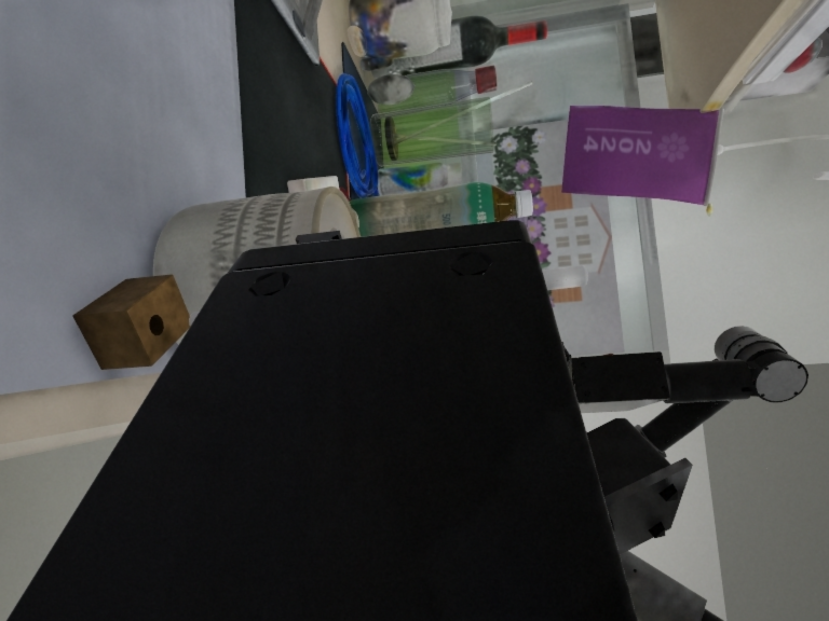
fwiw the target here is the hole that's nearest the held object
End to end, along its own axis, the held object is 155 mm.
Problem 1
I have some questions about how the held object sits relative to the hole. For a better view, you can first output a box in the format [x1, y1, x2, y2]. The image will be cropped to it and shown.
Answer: [100, 290, 210, 400]
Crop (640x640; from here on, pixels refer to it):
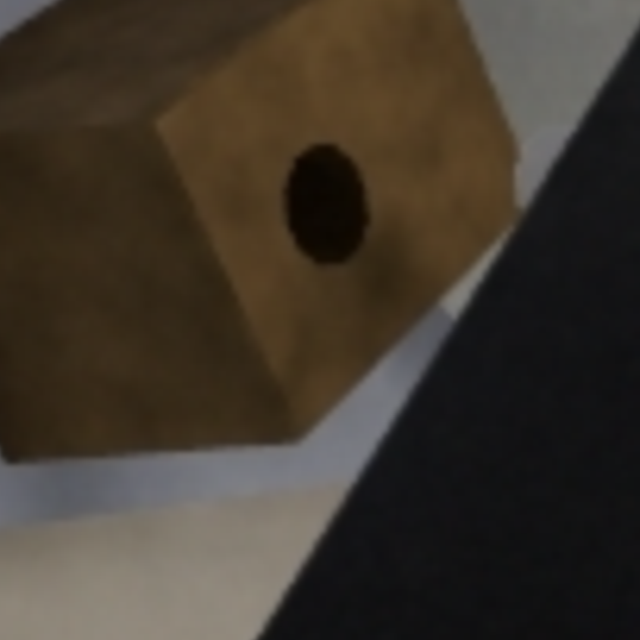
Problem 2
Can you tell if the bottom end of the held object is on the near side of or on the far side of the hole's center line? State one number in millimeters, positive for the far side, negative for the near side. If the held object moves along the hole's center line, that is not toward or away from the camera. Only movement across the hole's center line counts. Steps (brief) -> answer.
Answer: Leading end at (538, 186), hole at (327, 205)
Gap along the axis ≈ 14.2 mm
Pushed straight in, it lands at (353, 202)
Its miss has a component of 26.2 px to the far side
Scale that way ≈ 9.62 px/mm
Offset = 26.2 / 9.62 = 2.7 mm
So: 2.7
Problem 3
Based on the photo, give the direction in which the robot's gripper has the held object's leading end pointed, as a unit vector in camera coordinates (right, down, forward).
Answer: [-0.99, 0.11, 0.10]
